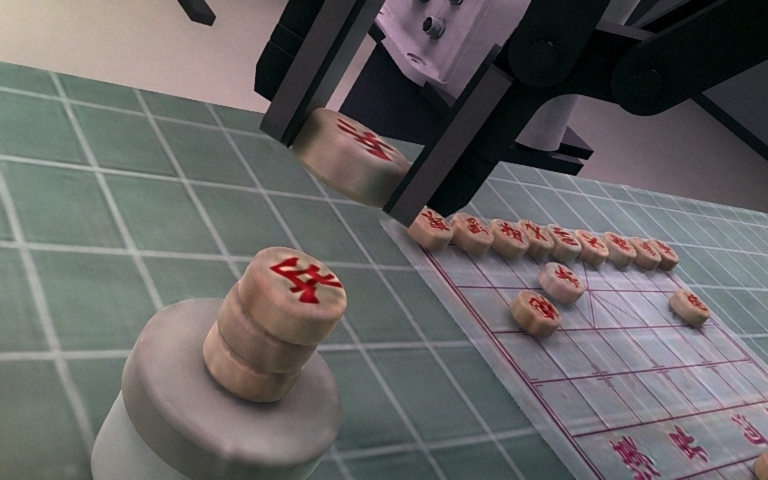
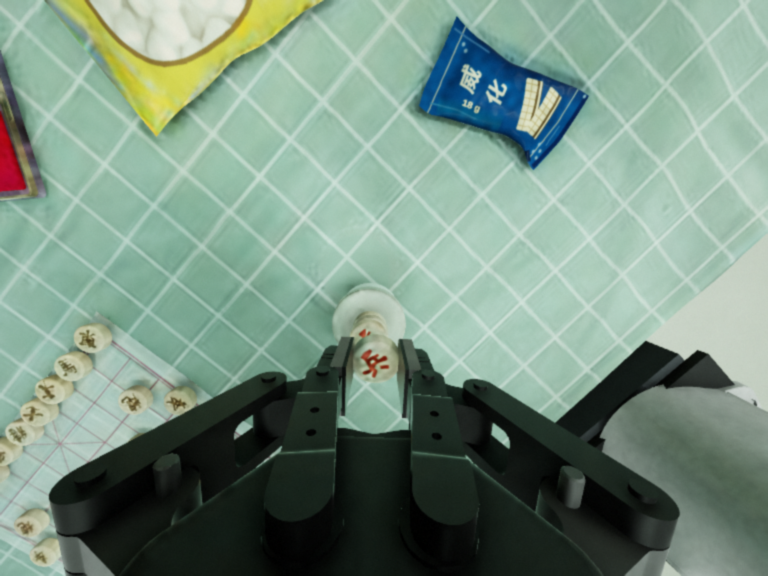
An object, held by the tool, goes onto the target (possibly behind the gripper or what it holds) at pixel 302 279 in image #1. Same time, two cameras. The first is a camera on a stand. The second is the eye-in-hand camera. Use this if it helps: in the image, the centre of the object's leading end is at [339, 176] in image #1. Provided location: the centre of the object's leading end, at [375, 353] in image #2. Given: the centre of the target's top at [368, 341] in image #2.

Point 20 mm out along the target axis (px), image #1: [342, 215]
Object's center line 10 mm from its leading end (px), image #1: [364, 137]
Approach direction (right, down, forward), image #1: [-0.49, 0.75, 0.45]
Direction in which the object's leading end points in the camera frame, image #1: [-0.53, 0.79, 0.30]
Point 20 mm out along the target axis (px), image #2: [367, 354]
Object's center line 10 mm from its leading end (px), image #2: [375, 364]
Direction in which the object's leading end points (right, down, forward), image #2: [-0.01, -0.35, 0.94]
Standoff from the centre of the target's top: 30.0 mm
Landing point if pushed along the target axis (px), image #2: [375, 334]
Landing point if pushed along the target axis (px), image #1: [278, 277]
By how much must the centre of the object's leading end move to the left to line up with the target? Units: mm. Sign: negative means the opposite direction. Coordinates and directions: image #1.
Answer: -4.9
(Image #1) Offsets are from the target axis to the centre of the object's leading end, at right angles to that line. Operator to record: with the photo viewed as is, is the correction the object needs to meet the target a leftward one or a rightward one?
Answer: Rightward
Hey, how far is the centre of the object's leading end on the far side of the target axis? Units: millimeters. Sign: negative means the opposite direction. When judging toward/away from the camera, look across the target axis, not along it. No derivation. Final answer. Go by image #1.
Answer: -4.7
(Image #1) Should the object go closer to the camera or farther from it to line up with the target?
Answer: Farther
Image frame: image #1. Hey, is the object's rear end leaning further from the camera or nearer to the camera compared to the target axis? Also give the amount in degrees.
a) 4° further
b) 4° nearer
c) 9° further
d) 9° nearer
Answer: c
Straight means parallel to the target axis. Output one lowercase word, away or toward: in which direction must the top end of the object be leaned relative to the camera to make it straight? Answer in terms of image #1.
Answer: toward
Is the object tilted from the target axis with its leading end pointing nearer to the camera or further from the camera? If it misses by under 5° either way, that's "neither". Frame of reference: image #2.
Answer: Nearer
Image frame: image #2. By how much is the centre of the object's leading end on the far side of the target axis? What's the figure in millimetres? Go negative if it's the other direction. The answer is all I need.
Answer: -5.0
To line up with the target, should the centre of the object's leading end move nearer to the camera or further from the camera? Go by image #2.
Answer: Further
